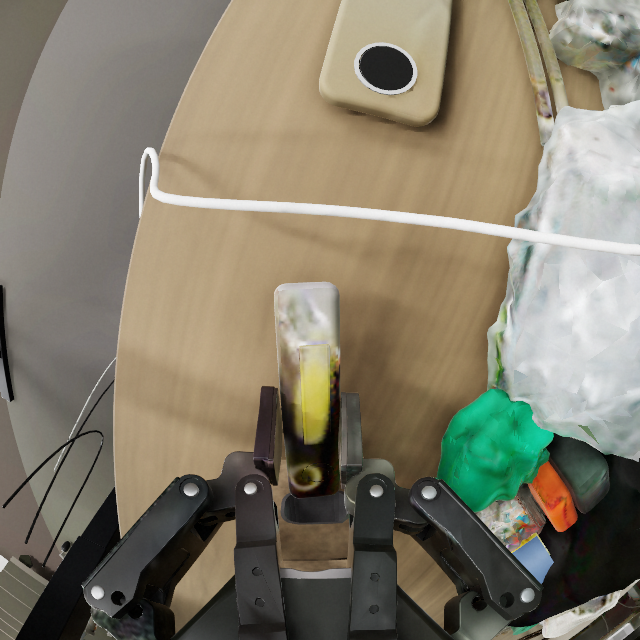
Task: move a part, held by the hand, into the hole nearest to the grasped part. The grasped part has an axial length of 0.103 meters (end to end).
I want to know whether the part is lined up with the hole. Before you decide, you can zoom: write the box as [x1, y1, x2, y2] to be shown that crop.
[190, 340, 470, 620]
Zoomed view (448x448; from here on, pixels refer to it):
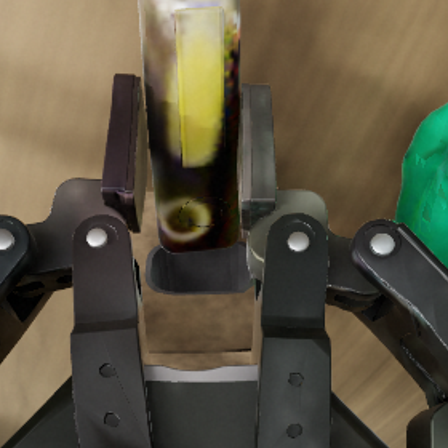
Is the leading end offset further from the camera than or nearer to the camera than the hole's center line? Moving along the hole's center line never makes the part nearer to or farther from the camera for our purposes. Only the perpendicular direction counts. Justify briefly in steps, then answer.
Leading end at x=199, y=241, hole at x=201, y=267
Gap along the axis ≈ 2.3 mm
Pushed straight in, it lands at x=199, y=246
Its miss has a component of 20.4 px further from the camera
Scale that way ≈ 2.21 px/mm
Offset = 20.4 / 2.21 = 9.2 mm
Answer: further
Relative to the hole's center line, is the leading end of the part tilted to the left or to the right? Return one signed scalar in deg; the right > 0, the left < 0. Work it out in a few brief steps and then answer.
Leading end at x=199, y=241
50 mm back along its center line: x=193, y=107
If it were straight, that would be at x=190, y=109
The difference has a component of 2.2 px to the right
At about 3.72 px/mm, that's 2.2 / 3.72 = 0.6 mm
Its rear end leans asin(0.6 / 50) = 1° that way, so its leading end points to the left
Answer: -1
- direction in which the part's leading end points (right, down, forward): [0.02, 0.97, 0.23]
